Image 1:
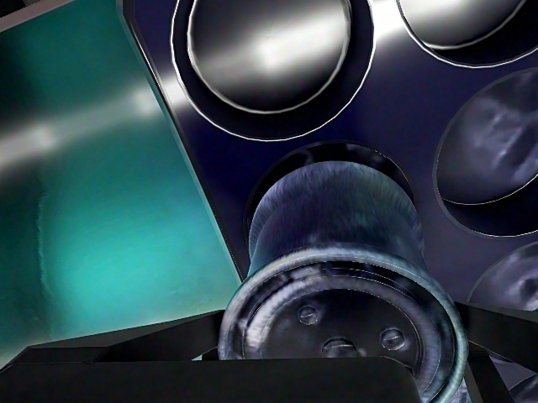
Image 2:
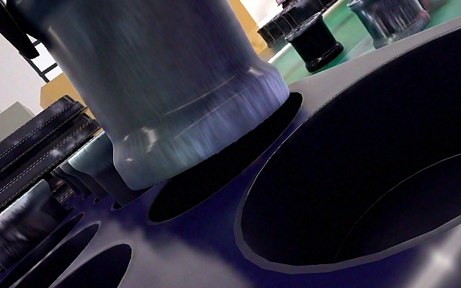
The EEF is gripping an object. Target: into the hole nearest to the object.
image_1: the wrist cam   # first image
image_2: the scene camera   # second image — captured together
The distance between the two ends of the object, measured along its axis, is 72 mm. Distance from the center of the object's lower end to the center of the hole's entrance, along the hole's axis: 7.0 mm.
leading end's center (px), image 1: [334, 237]
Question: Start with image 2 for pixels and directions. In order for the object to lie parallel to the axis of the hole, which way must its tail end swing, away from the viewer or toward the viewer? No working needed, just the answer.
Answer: toward
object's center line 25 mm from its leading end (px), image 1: [335, 269]
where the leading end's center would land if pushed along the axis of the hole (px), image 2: [220, 152]
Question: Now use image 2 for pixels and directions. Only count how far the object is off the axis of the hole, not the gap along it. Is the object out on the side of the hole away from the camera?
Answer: Yes
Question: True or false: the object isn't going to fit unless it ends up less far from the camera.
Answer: True
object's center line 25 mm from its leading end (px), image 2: [175, 82]
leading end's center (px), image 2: [209, 138]
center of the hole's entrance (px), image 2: [223, 152]
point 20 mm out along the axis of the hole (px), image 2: [190, 112]
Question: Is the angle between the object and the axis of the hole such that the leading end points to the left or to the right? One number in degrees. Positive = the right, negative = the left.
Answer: -8
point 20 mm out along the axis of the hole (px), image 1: [338, 245]
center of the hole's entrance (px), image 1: [331, 222]
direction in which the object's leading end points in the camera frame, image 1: [0.10, -0.43, 0.90]
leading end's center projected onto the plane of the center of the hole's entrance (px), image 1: [331, 229]
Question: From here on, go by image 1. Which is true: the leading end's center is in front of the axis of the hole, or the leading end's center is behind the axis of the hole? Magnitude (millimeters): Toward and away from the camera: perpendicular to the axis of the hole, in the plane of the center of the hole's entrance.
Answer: 3.5 mm behind
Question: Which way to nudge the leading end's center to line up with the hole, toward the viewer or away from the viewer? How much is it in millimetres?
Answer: 3.5 mm toward
